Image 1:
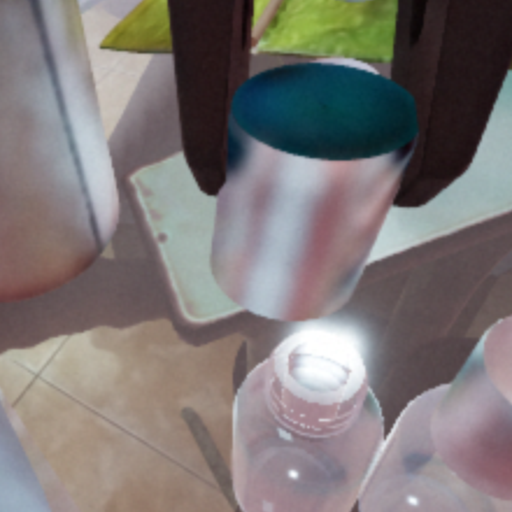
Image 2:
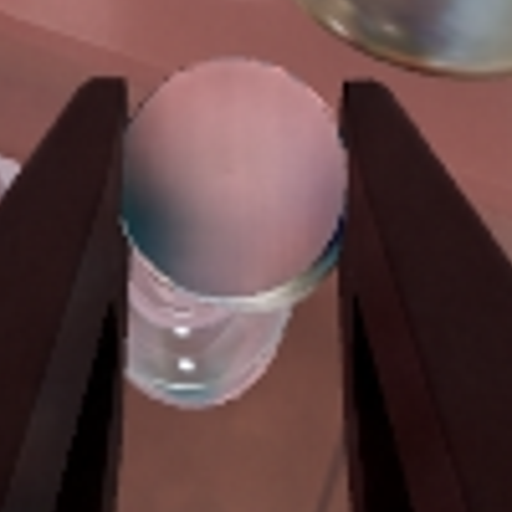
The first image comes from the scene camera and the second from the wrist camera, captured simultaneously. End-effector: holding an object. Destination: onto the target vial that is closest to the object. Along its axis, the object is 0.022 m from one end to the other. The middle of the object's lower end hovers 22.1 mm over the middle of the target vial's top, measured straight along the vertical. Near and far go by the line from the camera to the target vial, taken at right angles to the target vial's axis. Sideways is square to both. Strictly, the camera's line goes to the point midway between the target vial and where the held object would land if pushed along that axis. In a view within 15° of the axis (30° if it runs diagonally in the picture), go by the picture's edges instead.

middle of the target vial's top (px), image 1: (318, 365)
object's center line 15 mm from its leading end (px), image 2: (238, 186)
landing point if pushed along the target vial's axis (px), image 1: (270, 358)

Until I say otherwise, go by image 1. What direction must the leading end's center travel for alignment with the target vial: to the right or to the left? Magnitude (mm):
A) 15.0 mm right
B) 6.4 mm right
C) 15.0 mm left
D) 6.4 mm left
B

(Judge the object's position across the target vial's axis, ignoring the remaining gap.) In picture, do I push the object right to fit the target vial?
Yes
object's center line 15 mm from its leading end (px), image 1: (307, 165)
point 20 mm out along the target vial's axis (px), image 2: (178, 209)

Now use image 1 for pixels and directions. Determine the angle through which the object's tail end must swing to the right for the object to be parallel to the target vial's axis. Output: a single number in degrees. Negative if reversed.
-5.1

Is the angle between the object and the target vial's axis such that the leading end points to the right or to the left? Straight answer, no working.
left

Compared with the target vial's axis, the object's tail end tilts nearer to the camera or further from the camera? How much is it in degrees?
5.1 deg further
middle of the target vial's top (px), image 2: (183, 246)
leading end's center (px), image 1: (281, 265)
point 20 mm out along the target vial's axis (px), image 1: (338, 282)
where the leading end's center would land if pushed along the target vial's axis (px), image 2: (250, 246)
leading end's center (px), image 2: (254, 205)

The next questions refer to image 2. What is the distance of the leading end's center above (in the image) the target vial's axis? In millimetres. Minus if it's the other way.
0.0

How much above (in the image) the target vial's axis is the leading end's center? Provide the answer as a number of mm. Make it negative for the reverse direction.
0.0
